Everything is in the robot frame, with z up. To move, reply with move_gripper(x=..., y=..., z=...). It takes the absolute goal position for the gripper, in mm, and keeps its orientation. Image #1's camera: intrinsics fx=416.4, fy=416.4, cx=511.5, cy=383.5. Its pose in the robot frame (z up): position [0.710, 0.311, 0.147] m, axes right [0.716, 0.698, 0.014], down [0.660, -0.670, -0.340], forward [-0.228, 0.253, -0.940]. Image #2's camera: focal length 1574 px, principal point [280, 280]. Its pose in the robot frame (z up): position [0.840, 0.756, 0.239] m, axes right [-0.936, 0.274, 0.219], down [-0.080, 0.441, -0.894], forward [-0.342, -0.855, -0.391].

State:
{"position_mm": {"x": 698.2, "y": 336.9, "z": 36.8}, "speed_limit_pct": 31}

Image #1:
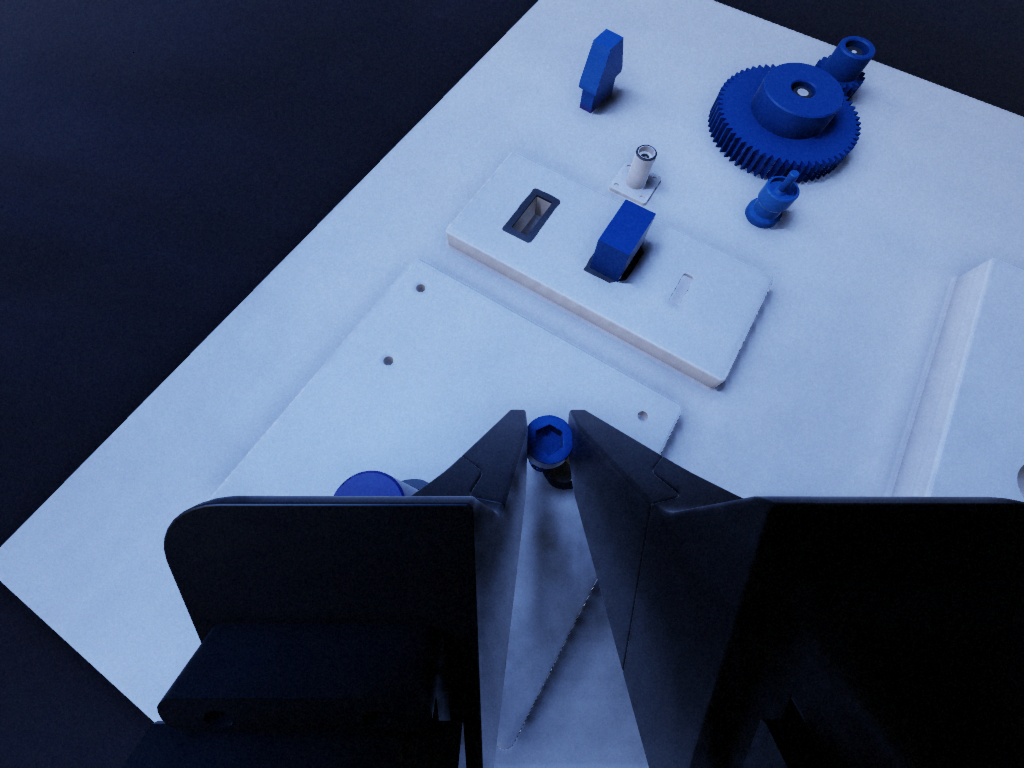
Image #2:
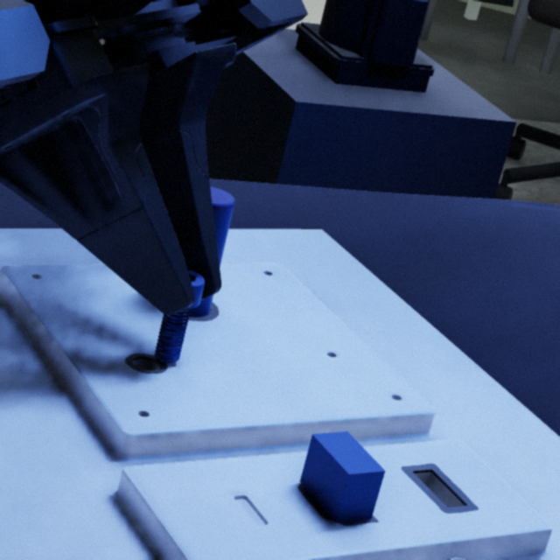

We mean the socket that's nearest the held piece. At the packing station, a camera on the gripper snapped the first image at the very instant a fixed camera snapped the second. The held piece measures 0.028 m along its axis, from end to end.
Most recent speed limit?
31%
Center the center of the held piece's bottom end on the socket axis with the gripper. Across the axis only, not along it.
move_gripper(x=705.2, y=339.8, z=36.8)
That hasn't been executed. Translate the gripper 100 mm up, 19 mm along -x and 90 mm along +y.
move_gripper(x=679.2, y=426.9, z=136.8)
